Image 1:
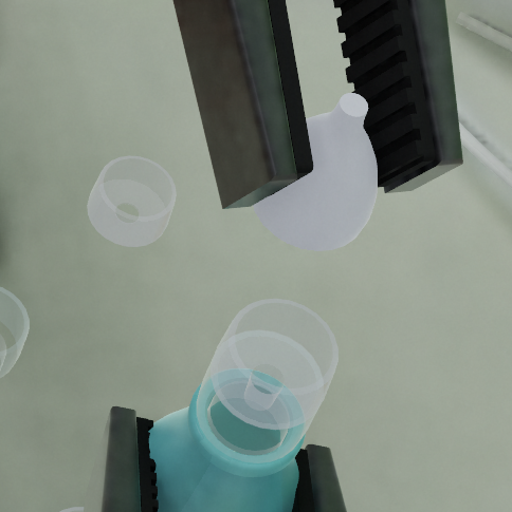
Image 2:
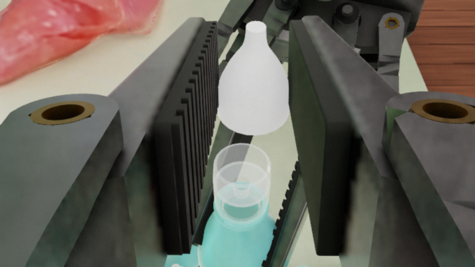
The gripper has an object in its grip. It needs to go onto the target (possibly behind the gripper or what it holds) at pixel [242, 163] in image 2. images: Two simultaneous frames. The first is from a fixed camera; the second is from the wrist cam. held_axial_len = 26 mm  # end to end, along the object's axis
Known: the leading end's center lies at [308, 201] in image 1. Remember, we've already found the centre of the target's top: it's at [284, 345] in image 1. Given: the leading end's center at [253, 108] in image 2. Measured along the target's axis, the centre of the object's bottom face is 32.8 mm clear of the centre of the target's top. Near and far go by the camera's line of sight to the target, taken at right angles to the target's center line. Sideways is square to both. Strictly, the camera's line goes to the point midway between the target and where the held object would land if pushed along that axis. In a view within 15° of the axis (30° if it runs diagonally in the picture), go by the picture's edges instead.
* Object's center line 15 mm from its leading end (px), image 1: [334, 146]
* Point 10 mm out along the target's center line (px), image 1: [300, 313]
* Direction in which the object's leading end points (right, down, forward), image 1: [-0.28, 0.56, 0.78]
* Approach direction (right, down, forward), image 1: [-0.29, 0.55, 0.78]
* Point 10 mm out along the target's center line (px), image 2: [242, 144]
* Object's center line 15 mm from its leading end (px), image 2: [254, 64]
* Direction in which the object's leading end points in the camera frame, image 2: [0.00, 0.67, 0.74]
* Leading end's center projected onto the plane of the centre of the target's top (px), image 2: [250, 181]
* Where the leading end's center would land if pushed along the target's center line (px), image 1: [255, 310]

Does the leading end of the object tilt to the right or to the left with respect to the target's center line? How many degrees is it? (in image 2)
0°

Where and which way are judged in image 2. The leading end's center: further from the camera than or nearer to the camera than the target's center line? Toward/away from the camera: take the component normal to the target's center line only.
Nearer

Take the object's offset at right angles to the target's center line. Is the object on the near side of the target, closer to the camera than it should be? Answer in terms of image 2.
Yes
